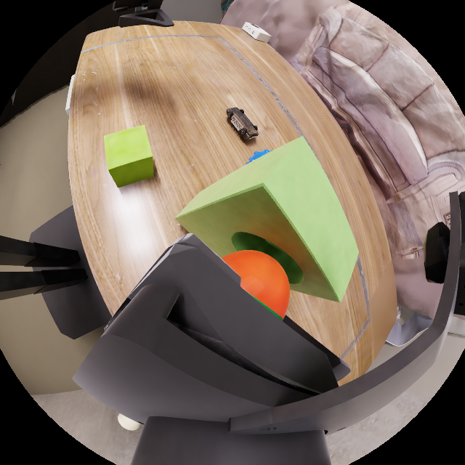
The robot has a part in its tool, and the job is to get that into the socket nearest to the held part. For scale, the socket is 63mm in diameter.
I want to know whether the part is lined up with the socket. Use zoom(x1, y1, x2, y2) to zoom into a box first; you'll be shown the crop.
zoom(200, 160, 350, 310)
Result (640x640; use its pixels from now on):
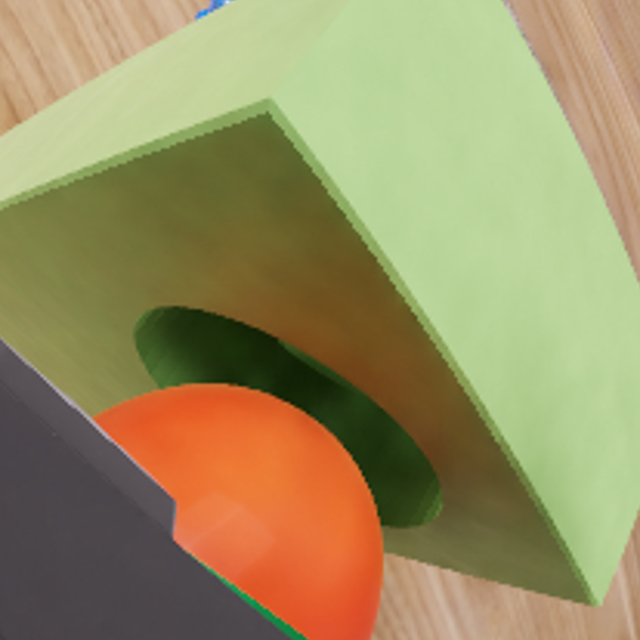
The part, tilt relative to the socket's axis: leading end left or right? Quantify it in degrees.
Right, 2°
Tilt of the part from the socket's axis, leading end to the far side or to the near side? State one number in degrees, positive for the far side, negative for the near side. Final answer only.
-4
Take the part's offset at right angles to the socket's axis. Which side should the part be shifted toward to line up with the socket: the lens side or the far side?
the far side
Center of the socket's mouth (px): (280, 428)
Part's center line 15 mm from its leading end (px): (250, 497)
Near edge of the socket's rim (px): (320, 361)
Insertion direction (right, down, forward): [0.58, -0.73, 0.35]
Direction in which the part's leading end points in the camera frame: [0.61, -0.74, 0.27]
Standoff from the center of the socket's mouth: 1.0 mm
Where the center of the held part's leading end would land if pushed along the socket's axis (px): (307, 417)
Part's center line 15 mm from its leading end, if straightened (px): (254, 498)
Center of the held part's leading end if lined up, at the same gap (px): (277, 433)
